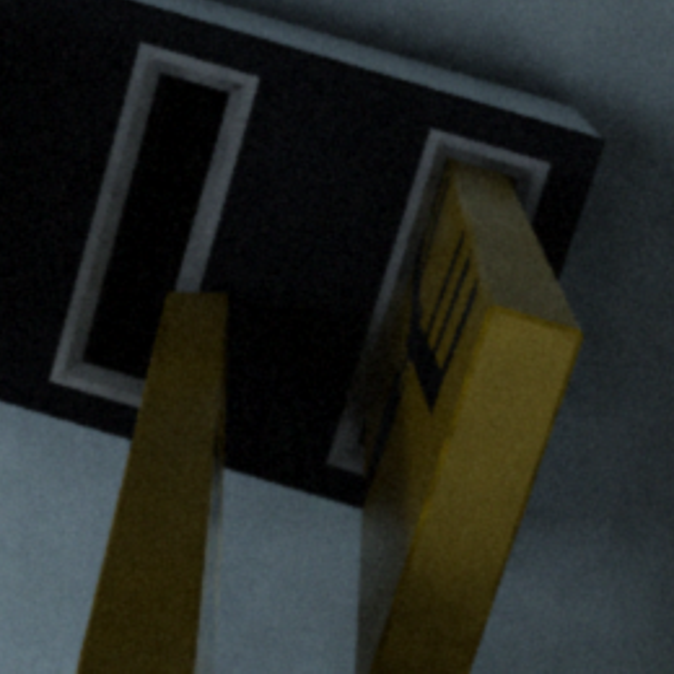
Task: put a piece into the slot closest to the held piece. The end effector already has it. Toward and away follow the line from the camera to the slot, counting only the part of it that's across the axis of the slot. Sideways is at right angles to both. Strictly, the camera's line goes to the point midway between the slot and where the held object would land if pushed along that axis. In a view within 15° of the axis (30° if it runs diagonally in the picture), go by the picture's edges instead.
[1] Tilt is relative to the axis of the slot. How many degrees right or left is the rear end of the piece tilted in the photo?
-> 5° right.

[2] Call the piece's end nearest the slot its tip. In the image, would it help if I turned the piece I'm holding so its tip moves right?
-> Yes

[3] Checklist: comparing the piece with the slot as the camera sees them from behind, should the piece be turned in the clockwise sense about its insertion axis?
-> Yes

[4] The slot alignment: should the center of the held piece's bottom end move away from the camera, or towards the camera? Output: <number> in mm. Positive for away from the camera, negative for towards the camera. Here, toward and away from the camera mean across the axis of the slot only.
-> -18.4

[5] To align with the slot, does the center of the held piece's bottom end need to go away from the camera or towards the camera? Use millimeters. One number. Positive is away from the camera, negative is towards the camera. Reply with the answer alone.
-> -18.4

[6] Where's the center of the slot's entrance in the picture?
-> [152, 232]

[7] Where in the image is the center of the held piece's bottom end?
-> [194, 433]

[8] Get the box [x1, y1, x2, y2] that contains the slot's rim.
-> [68, 62, 239, 396]

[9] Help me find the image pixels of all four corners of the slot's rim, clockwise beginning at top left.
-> [150, 62], [239, 88], [153, 396], [68, 371]

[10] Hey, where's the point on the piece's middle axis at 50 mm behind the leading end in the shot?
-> [168, 639]

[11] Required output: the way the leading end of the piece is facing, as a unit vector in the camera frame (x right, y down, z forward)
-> [-0.01, -0.20, 0.98]

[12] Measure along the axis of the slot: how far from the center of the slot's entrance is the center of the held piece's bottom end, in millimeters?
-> Unclear from nearly end-on: probably 0 to 14 mm. A look from the side would help.

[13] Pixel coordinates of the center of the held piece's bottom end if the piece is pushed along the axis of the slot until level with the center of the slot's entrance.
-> [196, 427]
